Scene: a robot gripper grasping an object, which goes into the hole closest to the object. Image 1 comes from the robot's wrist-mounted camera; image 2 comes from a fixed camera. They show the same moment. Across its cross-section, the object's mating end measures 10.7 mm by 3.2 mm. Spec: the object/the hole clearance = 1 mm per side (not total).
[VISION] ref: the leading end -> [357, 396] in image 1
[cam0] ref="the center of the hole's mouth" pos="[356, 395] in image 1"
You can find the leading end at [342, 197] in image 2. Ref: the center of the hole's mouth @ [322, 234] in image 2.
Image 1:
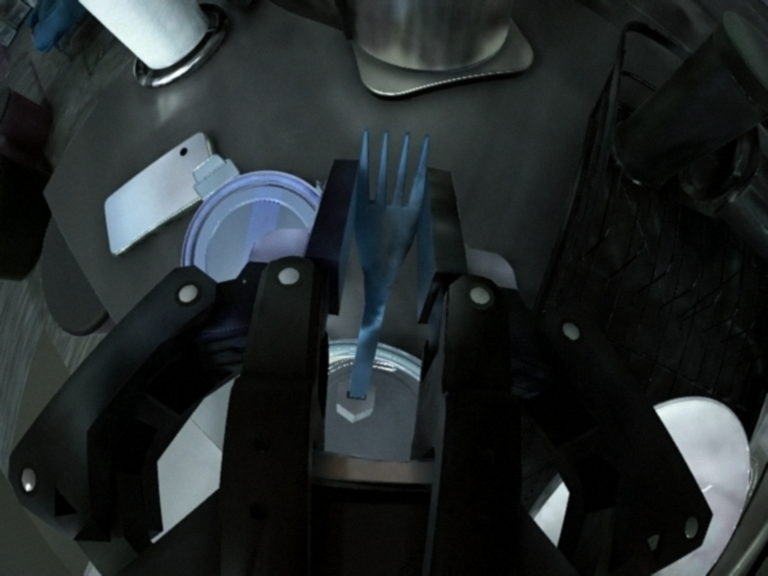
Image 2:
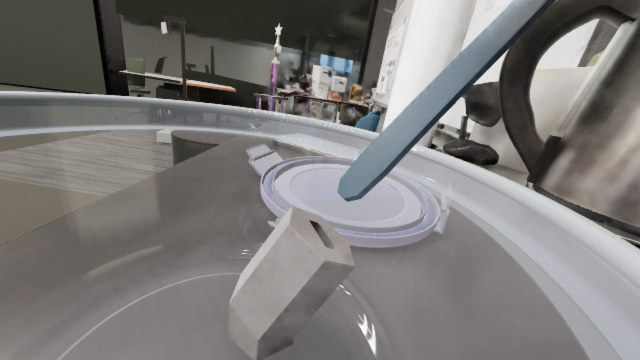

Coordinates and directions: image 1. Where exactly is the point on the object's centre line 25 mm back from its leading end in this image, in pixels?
[359, 379]
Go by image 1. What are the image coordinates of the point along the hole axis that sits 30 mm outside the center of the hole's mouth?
[359, 384]
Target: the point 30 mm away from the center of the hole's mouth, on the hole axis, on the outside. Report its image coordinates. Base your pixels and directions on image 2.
[382, 159]
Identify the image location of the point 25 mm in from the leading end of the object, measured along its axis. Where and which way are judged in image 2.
[402, 135]
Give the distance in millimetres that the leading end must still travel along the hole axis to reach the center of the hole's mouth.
14.2 mm
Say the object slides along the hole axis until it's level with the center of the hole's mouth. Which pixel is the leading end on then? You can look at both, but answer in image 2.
[314, 232]
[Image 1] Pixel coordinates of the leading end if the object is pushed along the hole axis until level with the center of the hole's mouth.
[356, 400]
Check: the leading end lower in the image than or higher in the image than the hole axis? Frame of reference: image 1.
Lower
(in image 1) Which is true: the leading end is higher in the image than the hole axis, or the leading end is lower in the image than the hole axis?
Lower
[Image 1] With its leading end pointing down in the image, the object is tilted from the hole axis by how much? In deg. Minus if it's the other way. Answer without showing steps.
9.5
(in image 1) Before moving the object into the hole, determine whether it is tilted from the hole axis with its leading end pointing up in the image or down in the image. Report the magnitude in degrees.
9.5° down
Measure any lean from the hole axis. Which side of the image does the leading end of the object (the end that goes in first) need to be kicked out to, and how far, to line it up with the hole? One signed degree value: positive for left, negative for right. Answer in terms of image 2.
-5.6°
